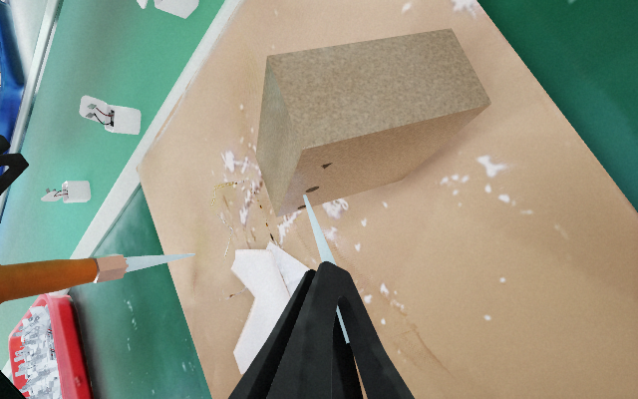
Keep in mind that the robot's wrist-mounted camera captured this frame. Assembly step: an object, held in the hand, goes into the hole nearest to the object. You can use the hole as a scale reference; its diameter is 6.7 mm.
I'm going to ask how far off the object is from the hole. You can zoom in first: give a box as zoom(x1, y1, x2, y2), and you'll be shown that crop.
zoom(260, 160, 360, 260)
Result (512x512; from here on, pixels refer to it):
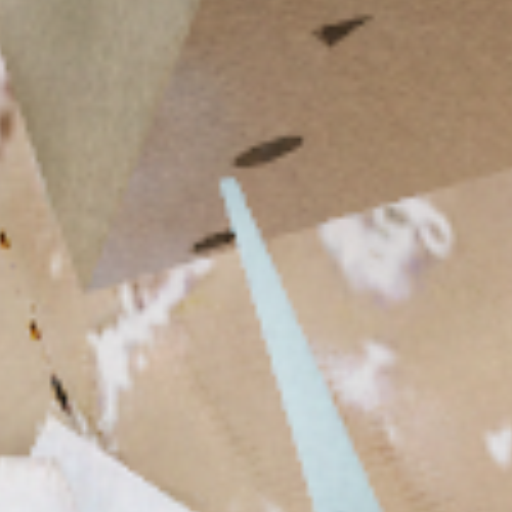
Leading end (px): [227, 181]
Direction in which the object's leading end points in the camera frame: [-0.33, -0.88, 0.35]
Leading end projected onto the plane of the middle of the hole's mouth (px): [223, 171]
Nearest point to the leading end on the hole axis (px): [272, 162]
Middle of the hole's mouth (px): [268, 151]
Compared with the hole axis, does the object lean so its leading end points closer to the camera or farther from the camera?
Farther
